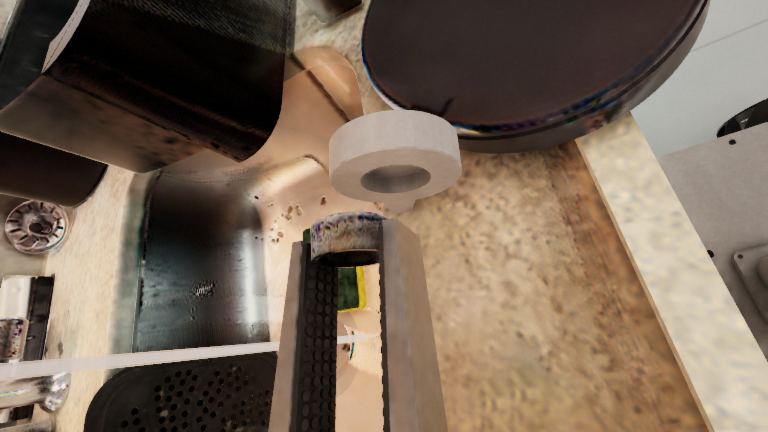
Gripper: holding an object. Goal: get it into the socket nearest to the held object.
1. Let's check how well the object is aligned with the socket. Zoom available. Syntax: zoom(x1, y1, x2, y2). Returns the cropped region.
zoom(140, 50, 470, 380)
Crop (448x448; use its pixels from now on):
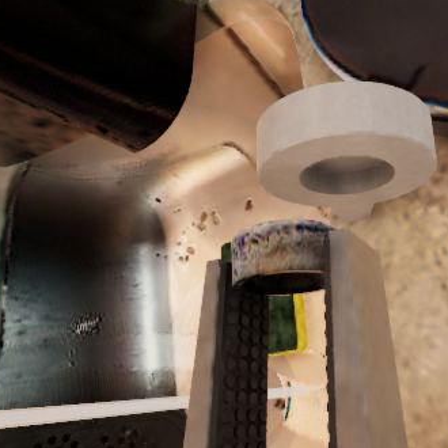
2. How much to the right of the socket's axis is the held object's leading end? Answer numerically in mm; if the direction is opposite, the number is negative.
-18.8
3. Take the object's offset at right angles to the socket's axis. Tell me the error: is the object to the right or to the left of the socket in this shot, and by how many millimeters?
To the left, 18.8 millimeters
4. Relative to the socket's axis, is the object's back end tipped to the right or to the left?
Right
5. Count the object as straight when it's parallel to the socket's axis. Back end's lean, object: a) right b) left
a
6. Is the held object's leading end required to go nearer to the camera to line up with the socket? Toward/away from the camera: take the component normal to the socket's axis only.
No
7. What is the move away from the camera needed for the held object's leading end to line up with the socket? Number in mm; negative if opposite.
15.4
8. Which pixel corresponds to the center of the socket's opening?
(346, 177)
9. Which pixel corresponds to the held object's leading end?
(286, 234)
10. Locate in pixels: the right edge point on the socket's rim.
(394, 174)
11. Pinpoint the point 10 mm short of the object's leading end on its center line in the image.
(288, 270)
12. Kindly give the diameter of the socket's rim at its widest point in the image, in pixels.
96 px
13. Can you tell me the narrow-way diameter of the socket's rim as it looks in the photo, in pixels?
38 px
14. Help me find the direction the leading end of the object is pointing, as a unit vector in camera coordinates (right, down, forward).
[-0.09, -0.95, 0.29]
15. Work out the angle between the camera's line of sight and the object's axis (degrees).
74°
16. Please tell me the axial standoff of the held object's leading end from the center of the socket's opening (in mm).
23.0 mm
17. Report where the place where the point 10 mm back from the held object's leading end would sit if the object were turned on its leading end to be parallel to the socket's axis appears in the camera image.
(287, 270)
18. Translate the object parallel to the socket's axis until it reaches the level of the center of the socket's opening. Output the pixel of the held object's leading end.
(284, 158)
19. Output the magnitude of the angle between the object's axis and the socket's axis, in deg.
2°
